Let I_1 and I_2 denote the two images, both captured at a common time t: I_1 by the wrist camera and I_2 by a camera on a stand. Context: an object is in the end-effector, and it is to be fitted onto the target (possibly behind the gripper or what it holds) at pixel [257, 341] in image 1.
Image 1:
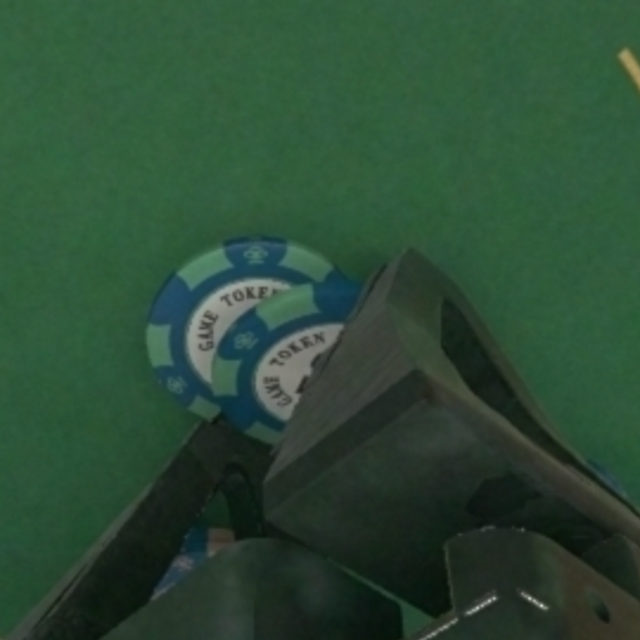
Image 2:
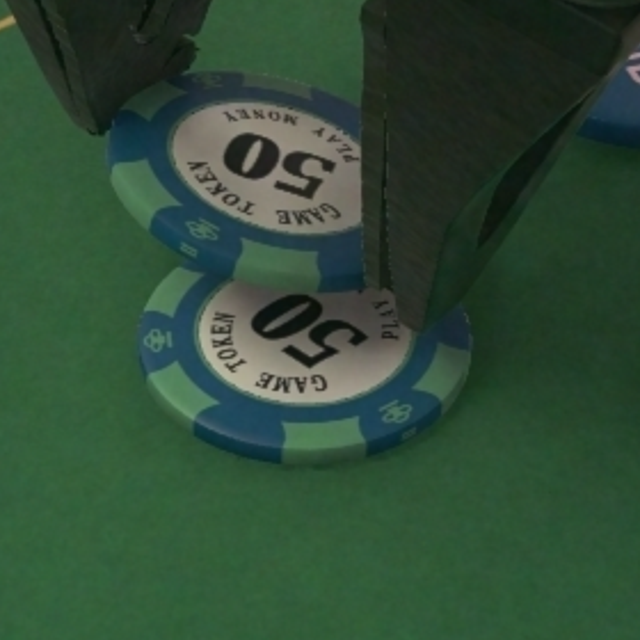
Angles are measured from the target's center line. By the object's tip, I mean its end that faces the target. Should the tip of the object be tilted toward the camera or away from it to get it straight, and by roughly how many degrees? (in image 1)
Away from the camera, 14°

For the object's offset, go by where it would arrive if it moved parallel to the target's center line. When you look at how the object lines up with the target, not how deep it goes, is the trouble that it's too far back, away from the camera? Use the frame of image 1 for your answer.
No

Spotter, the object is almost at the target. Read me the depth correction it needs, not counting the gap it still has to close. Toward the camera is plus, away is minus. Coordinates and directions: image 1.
-1 mm

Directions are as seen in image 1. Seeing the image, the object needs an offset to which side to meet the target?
The left
